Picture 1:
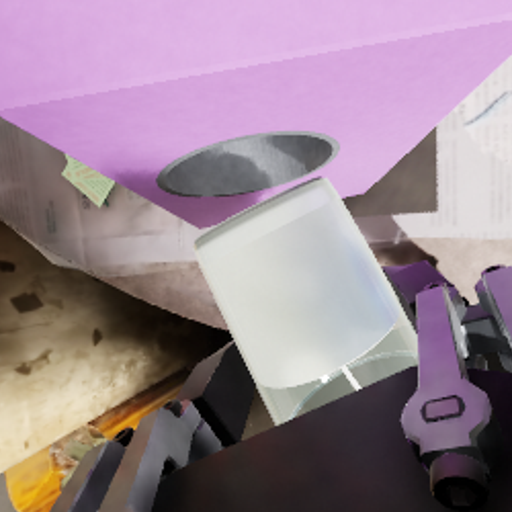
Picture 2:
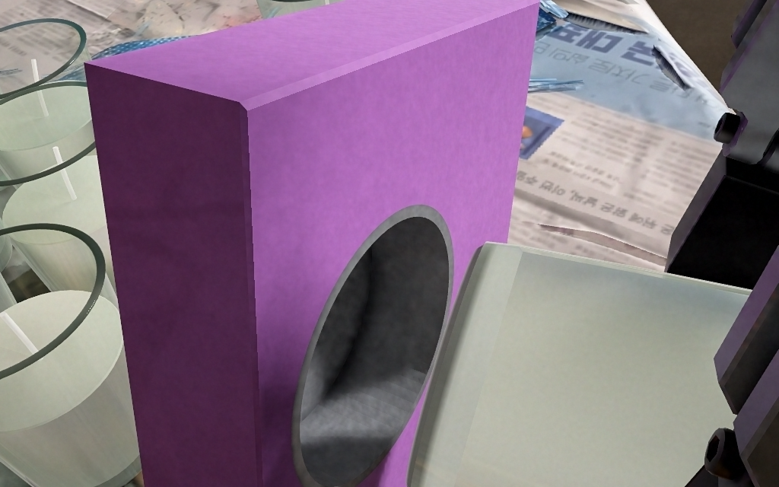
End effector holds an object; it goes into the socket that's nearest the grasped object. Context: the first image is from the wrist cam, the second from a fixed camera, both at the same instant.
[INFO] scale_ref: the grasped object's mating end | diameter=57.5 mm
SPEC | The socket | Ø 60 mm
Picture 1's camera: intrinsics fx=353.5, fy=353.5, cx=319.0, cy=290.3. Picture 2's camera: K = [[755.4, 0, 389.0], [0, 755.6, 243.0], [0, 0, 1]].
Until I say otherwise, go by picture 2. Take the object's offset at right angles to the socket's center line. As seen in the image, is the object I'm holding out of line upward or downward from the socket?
upward
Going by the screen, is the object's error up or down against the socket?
The error is up on the screen.
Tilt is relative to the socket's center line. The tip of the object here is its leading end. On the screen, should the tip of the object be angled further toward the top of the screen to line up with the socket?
Yes
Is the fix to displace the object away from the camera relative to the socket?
Yes
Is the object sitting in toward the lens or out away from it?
in
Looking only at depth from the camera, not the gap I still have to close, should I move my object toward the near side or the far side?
Toward the far side.
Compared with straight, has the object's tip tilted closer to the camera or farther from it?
Closer to the camera.
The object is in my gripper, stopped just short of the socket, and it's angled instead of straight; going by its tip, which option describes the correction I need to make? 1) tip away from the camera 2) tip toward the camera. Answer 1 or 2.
1
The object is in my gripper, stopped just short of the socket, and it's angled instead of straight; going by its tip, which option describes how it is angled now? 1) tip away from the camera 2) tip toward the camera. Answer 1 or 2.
2
